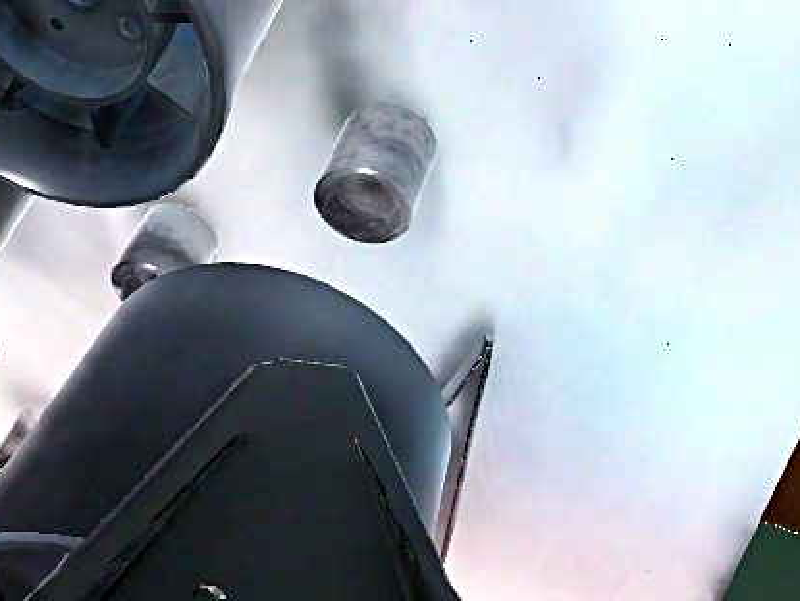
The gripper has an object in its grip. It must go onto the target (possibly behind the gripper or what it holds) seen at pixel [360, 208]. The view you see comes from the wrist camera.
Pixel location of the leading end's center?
(267, 411)

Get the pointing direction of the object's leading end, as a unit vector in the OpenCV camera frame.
[0.32, -0.58, 0.75]

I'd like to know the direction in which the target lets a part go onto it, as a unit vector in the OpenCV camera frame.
[0.36, -0.71, 0.61]

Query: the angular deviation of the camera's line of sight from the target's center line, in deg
45°

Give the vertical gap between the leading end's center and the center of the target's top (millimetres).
49.4 mm

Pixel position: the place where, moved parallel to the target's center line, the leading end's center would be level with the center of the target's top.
(362, 188)

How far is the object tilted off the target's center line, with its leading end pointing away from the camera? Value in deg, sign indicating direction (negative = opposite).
11

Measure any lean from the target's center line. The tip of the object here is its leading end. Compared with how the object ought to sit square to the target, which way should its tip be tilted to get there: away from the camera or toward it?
Toward it

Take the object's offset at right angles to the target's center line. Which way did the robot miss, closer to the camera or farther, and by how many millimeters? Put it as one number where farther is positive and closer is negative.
-4.7 mm

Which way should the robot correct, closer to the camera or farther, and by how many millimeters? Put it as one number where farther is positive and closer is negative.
+4.7 mm
